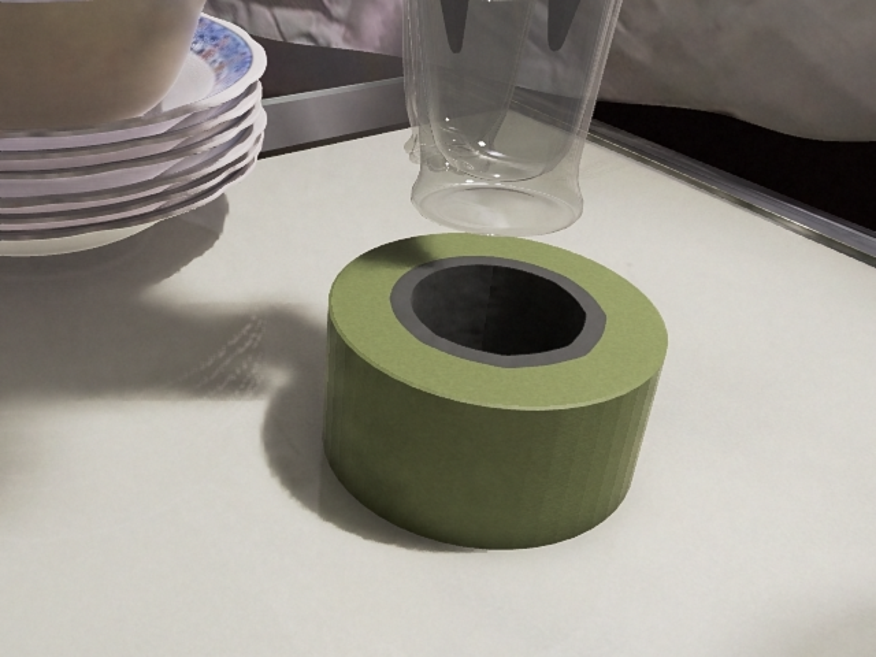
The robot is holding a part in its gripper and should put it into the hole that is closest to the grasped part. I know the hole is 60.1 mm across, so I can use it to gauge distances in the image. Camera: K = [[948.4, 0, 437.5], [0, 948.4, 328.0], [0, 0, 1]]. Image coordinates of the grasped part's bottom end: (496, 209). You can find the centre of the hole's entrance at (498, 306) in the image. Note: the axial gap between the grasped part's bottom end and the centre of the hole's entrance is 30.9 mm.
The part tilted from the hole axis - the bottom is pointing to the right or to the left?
Right
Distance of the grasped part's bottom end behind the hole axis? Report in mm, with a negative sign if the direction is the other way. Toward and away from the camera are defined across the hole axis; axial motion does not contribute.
10.1
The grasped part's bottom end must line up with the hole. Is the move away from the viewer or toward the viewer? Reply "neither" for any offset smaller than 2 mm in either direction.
Toward
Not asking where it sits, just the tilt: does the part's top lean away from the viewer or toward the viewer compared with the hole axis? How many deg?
Away, 5°
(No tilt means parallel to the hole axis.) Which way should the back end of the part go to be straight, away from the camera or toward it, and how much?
Toward the camera, 5 degrees.
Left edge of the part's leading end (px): (413, 202)
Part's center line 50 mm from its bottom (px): (508, 55)
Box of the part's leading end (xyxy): [413, 184, 580, 238]
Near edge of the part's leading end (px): (490, 238)
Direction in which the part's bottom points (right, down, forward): [-0.05, 0.90, 0.43]
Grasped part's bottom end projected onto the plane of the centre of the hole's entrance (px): (484, 290)
